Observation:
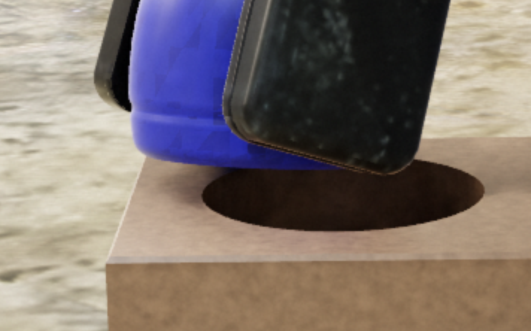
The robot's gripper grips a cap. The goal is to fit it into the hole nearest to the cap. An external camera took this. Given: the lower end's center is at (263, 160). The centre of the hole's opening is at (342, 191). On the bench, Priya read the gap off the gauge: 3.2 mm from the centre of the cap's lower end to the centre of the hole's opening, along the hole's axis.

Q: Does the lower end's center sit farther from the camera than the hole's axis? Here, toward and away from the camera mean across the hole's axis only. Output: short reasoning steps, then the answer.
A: Lower end at (263, 160), hole at (342, 191)
Gap along the axis ≈ 3.2 mm
Pushed straight in, it lands at (263, 187)
Its miss has a component of 6.0 px farther from the camera
Scale that way ≈ 2.34 px/mm
Offset = 6.0 / 2.34 = 2.6 mm
=> Yes
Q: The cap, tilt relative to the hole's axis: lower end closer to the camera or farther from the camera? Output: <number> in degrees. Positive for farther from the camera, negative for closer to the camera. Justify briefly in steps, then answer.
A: If it were straight, the cap would be seen about 75° from end-on
It's seen about 84° from end-on
Its back end leans 84 - 75 = 9° farther from the camera, so its lower end points closer to the camera
=> -9
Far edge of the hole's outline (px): (339, 155)
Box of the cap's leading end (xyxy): [134, 147, 392, 175]
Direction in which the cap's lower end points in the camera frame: [-0.02, 1.00, 0.08]
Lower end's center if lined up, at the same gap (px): (341, 164)
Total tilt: 10°
